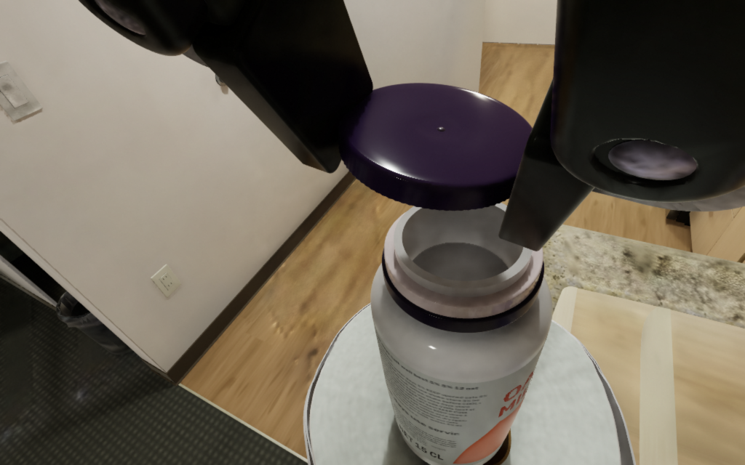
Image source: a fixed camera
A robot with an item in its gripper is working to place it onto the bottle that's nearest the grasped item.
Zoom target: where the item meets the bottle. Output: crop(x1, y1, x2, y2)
crop(250, 70, 590, 410)
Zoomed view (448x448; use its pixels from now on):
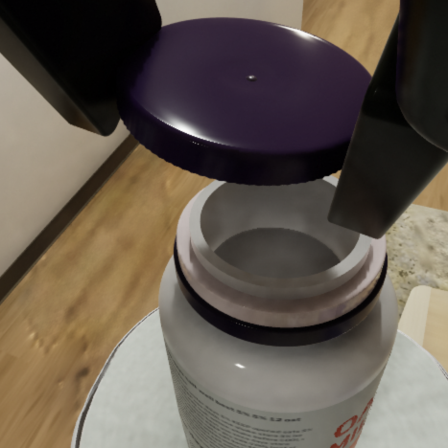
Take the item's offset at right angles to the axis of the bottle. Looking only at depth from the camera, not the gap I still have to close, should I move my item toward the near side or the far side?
Toward the near side.
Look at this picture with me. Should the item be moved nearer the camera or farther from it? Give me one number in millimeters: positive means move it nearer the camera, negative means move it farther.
+1.0 mm
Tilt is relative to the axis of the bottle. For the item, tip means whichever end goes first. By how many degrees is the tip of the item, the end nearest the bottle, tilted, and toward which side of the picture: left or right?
10° to the left
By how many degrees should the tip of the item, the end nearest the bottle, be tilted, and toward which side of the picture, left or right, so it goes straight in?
10° to the right
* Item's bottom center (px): (242, 102)
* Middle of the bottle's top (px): (277, 216)
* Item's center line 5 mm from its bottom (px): (248, 72)
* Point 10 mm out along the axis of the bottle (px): (280, 173)
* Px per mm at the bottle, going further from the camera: 3.9
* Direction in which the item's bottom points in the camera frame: [-0.05, 0.70, 0.71]
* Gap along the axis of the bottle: 23.2 mm
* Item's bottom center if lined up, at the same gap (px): (284, 105)
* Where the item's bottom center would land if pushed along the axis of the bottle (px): (242, 212)
